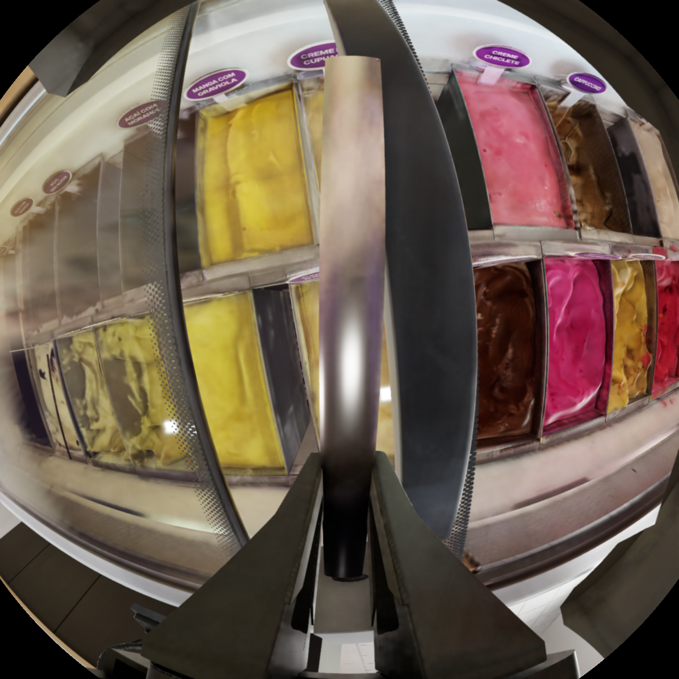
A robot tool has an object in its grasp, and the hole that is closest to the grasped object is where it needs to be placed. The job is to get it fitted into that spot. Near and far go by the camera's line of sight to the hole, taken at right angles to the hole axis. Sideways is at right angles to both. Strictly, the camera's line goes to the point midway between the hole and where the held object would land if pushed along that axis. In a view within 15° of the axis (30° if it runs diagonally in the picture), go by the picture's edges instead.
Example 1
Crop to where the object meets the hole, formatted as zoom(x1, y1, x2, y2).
zoom(250, 450, 410, 610)
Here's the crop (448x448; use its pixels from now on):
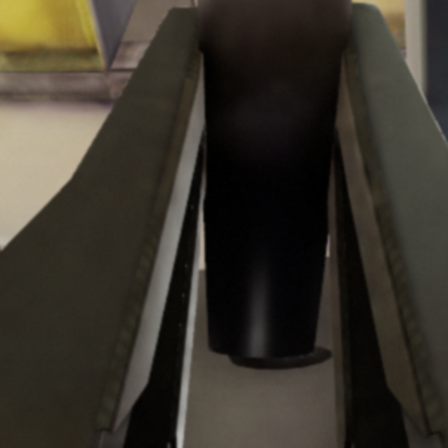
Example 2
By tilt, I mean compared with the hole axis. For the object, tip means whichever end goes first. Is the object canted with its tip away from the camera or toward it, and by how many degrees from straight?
Tip toward the camera, 7°
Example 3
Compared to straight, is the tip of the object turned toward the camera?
Yes
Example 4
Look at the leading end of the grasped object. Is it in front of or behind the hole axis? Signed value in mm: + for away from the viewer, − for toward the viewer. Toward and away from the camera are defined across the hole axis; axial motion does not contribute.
-5.0
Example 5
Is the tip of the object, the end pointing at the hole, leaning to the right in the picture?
No
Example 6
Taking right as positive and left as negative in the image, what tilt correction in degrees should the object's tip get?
14°
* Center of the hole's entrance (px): [279, 356]
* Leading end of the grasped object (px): [261, 350]
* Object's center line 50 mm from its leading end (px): [269, 142]
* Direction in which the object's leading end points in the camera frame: [-0.01, 0.98, 0.21]
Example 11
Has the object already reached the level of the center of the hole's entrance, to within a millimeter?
No
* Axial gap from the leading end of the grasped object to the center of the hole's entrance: 20.1 mm
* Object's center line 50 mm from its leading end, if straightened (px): [191, 212]
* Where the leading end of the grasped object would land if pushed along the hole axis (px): [279, 383]
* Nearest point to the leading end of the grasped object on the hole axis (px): [261, 321]
